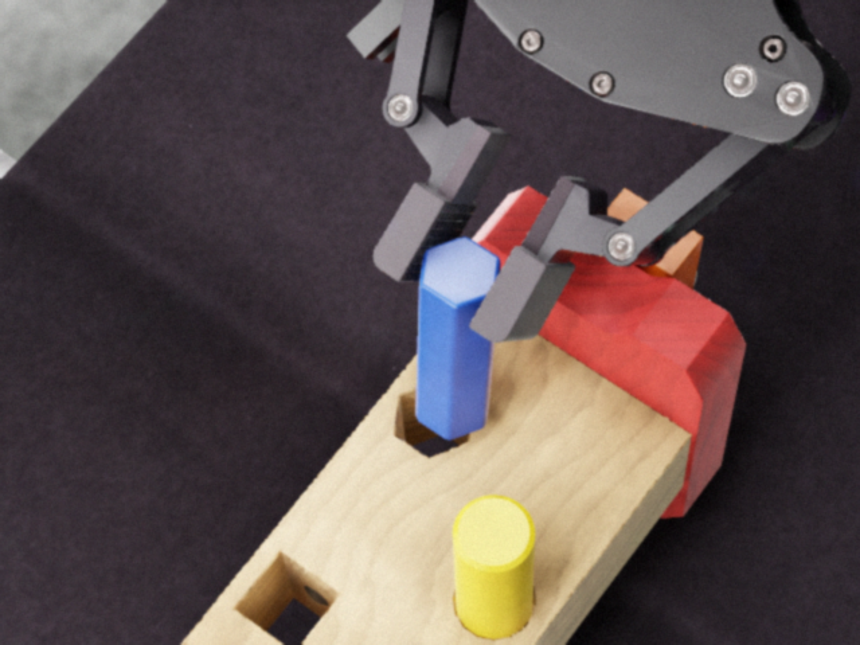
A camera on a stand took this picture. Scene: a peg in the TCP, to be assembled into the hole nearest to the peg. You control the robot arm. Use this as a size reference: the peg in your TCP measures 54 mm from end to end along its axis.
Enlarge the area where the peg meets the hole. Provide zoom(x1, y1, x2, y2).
zoom(320, 270, 580, 530)
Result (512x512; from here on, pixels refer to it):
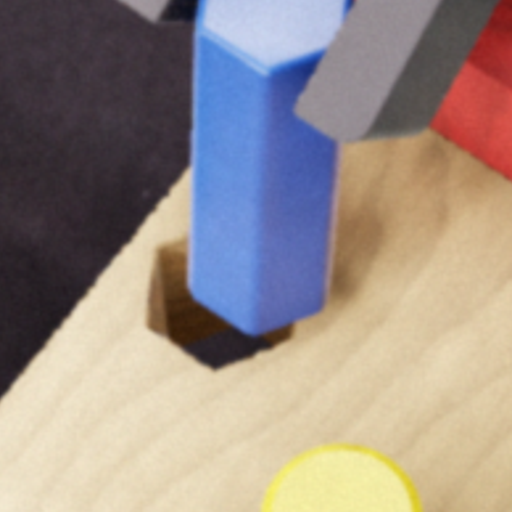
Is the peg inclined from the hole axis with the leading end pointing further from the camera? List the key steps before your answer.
If it were straight, the peg would be seen about 23° from end-on
It's seen about 29° from end-on
Its top leans 29 - 23 = 6° further from the camera, so its leading end points nearer to the camera
Answer: No
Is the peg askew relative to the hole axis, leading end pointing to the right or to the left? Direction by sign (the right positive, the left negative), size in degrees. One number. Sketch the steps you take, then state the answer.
Leading end at (261, 270)
50 mm back along its center line: (274, 22)
If it were straight, that would be at (249, 67)
The difference has a component of 28.5 px to the right
At about 10.22 px/mm, that's 28.5 / 10.22 = 2.8 mm
Its top leans asin(2.8 / 50) = 3° that way, so its leading end points to the left
Answer: -3
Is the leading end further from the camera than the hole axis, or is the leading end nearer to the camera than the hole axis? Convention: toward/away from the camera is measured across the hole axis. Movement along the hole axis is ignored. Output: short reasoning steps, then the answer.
Leading end at (261, 270), hole at (222, 292)
Gap along the axis ≈ 2.2 mm
Pushed straight in, it lands at (261, 279)
Its miss has a component of 10.2 px further from the camera
Scale that way ≈ 8.6 px/mm
Offset = 10.2 / 8.6 = 1.2 mm
Answer: Further
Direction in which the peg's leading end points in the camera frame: [-0.02, 0.52, 0.86]
